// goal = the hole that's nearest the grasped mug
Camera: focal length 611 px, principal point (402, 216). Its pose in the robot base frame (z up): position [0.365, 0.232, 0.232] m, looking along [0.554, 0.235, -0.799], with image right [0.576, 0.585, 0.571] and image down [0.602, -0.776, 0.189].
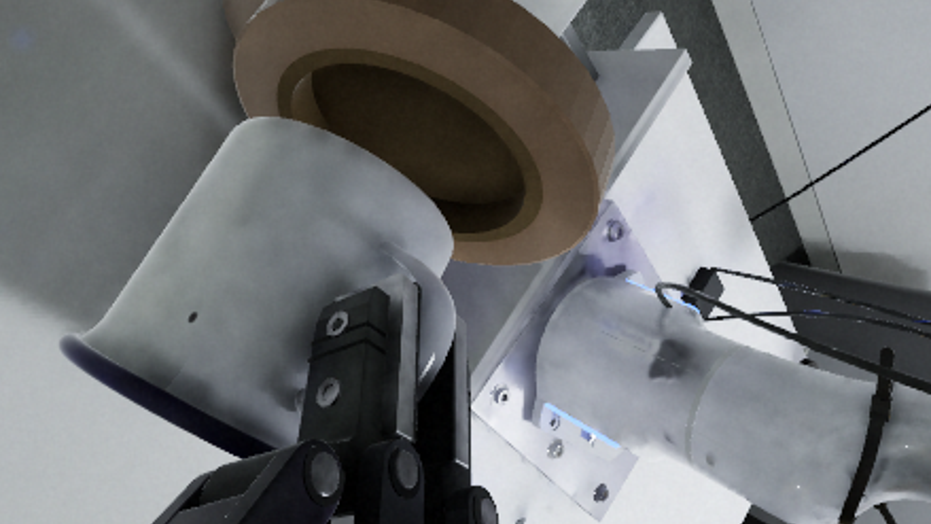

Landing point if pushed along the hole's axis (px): (367, 154)

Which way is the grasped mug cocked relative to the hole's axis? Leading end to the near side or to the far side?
Near side

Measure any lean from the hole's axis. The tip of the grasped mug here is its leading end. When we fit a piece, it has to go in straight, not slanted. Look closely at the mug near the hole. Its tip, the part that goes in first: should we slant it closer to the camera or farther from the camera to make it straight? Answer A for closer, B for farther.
B
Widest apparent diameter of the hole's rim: 256 px
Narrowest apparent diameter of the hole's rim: 133 px

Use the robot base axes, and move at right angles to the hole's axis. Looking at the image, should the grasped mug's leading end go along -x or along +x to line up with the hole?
+x

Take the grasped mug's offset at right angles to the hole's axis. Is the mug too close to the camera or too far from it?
Too far

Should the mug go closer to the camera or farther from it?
Closer

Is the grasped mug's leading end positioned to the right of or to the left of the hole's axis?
Left
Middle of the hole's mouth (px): (403, 159)
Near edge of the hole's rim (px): (445, 92)
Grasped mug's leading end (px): (347, 188)
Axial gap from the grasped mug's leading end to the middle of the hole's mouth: 15 mm

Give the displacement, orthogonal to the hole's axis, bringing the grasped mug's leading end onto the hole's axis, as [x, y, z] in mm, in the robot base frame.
[4.9, 3.6, 12.8]

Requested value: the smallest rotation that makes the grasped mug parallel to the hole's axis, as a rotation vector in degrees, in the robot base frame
[-6, -1, -3]
